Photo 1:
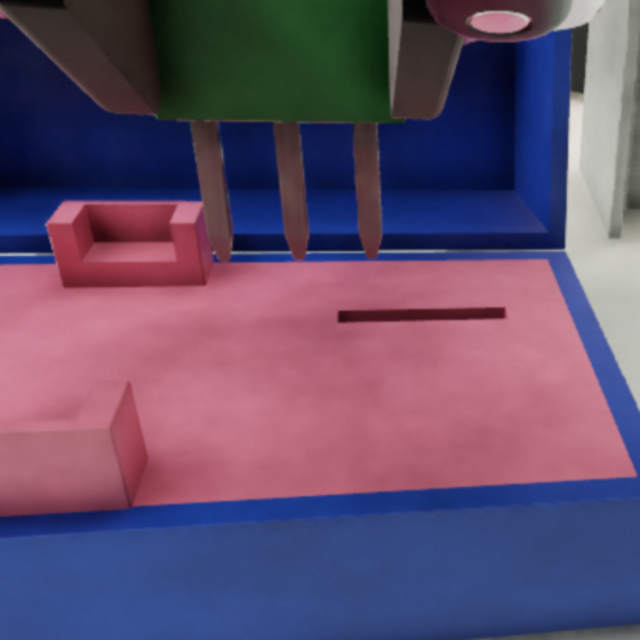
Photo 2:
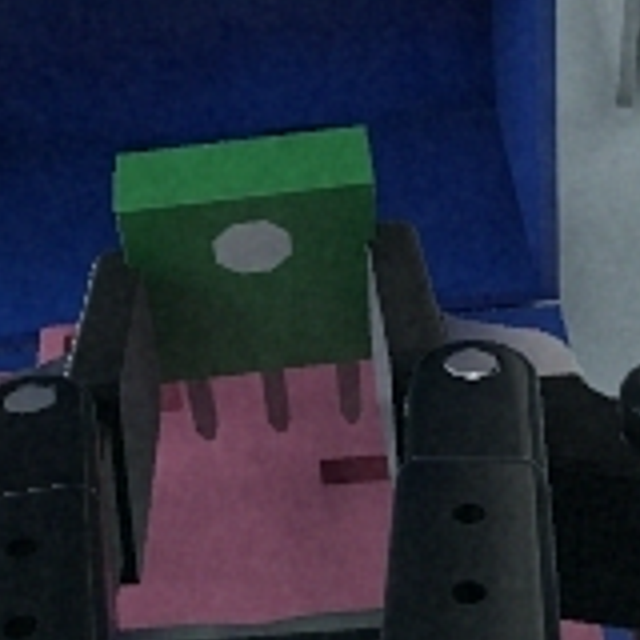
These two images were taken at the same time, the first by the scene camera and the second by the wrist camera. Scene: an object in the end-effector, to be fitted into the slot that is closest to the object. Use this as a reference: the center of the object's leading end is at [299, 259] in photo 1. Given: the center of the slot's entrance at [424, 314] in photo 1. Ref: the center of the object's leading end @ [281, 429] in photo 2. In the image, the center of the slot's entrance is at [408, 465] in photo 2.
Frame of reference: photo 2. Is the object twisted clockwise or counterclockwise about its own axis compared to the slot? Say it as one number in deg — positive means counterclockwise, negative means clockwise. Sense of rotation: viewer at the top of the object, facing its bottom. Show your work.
Across its bottom, its midline runs from [203, 438] to [358, 420]
Matched to the slot, that would run from [203, 435] to [359, 423]
So it's rolled about 3° counterclockwise
Answer: +3
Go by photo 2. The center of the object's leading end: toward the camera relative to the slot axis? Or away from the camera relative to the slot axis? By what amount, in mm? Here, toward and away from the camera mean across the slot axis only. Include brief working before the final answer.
Photo 2: bottom at [281, 429], slot at [408, 465]
Photo 1: bottom at [299, 259], slot at [424, 314]
Let g be the gap along the axis, d the offset away from photo 2's camera, and s the offset to the right in photo 2
s ≈ -17.0 mm
In photo 2 it looks 5.3 mm out along the axis: 0.5 g + 0.86 d + 0.07 s = 5.3
In photo 1 it looks 7.9 mm out along the axis: 0.9 g + 0.43 d + 0.03 s = 7.9
Solving: g = 7.9 mm, d = 2.9 mm
Answer: Away, 2.9 mm
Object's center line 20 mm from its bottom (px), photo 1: [285, 113]
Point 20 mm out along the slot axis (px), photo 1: [420, 181]
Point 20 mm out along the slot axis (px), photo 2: [402, 383]
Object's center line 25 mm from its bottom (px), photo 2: [264, 319]
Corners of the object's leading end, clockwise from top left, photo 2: [203, 432], [357, 414], [359, 426], [203, 444]
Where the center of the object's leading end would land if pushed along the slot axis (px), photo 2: [286, 460]
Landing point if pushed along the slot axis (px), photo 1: [305, 310]
